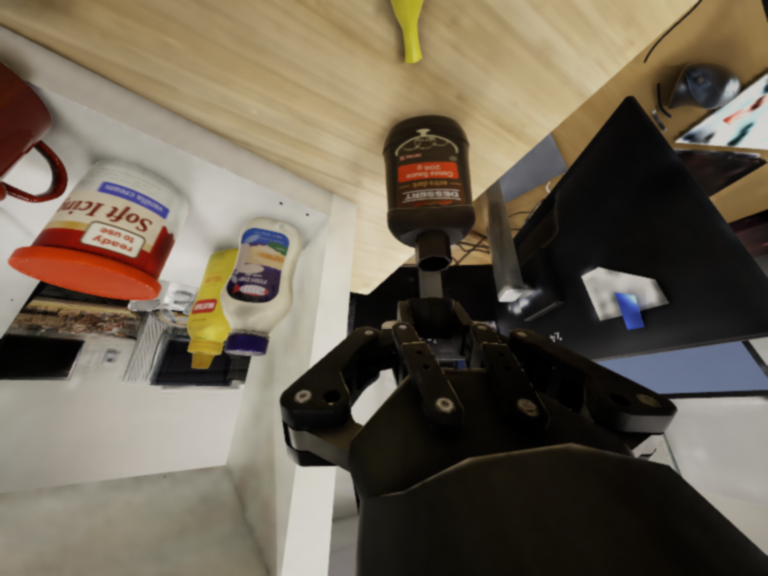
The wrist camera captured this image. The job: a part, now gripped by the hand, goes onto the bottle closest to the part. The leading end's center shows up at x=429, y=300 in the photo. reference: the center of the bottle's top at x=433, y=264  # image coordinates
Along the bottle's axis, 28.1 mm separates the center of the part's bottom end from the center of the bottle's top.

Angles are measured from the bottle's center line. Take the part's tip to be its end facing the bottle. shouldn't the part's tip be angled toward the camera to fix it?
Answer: no
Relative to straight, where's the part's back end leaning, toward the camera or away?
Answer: It's leaning away from the camera.
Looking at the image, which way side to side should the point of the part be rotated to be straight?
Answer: Left
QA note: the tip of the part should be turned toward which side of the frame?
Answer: Left
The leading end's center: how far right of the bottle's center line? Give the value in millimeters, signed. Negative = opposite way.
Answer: -4.6
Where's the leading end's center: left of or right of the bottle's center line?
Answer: left
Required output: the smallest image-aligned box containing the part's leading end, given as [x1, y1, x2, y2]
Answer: [406, 297, 453, 302]
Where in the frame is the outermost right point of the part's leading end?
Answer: x=453, y=299
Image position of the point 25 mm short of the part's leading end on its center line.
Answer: x=430, y=336
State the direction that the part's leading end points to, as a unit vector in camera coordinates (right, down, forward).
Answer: [0.01, -0.98, 0.18]
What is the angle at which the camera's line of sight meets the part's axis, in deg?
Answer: 83 deg
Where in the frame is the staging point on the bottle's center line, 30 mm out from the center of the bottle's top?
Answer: x=436, y=302
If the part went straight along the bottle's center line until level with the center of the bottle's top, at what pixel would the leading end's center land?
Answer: x=427, y=265
